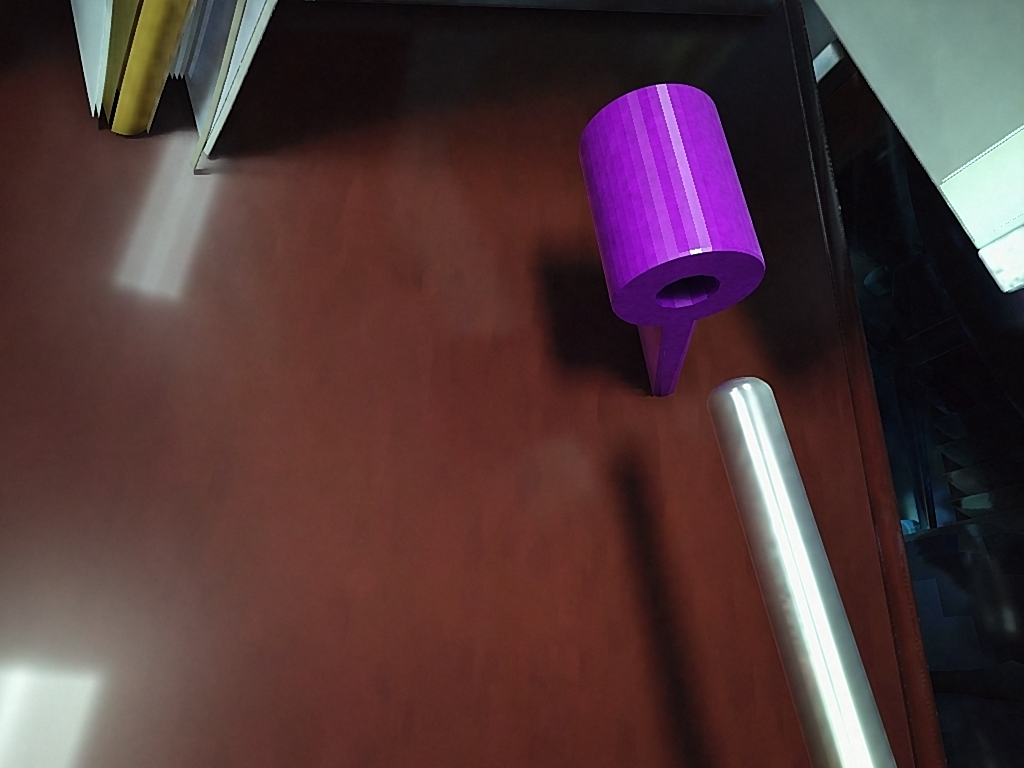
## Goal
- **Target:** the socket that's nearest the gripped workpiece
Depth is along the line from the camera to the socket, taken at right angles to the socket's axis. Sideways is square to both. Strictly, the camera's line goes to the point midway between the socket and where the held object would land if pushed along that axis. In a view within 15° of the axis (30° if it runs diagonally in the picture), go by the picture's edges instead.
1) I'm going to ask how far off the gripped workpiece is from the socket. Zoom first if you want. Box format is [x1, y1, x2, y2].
[460, 170, 940, 650]
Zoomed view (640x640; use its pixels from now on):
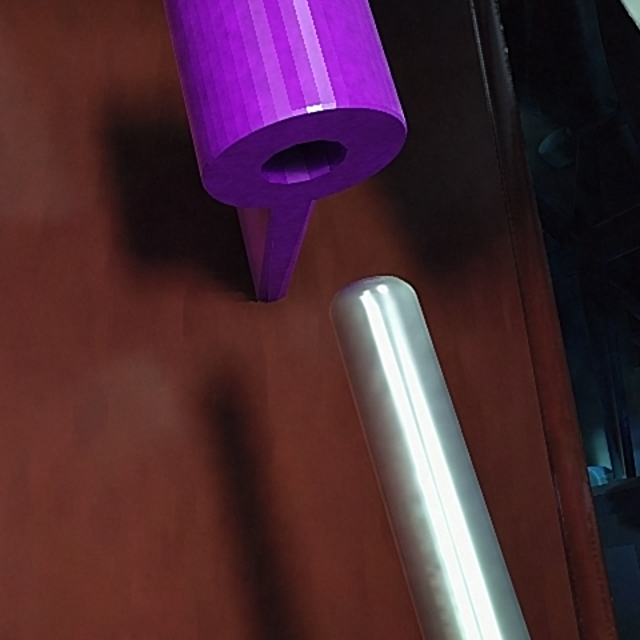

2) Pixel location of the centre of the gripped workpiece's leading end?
(365, 284)

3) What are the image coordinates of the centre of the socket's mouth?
(303, 162)

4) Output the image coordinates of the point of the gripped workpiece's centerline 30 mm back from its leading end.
(445, 543)

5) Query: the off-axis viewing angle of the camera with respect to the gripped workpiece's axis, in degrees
72°

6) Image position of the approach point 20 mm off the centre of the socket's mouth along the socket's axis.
(341, 307)

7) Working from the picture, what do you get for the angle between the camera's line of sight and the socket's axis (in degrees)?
65°

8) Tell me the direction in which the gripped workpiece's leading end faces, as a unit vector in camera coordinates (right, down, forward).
[-0.16, -0.91, 0.38]

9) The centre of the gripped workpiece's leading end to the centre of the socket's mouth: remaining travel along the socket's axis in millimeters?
18.6 mm

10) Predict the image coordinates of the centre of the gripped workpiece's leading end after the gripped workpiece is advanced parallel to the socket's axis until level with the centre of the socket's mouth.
(327, 147)

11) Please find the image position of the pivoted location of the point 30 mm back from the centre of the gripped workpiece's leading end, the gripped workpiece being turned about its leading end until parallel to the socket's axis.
(436, 545)

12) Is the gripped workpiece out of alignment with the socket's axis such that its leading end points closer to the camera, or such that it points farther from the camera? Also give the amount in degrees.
Farther, 1°

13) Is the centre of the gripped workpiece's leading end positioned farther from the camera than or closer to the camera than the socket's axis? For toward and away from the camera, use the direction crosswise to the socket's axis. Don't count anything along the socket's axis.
Closer

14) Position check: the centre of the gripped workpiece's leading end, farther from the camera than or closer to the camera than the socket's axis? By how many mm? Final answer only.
Closer, 2.2 mm

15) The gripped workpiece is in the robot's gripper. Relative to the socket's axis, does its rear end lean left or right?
Right

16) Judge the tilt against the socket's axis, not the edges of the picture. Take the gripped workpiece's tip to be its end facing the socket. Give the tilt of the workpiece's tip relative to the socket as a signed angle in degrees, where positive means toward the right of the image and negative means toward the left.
-2°
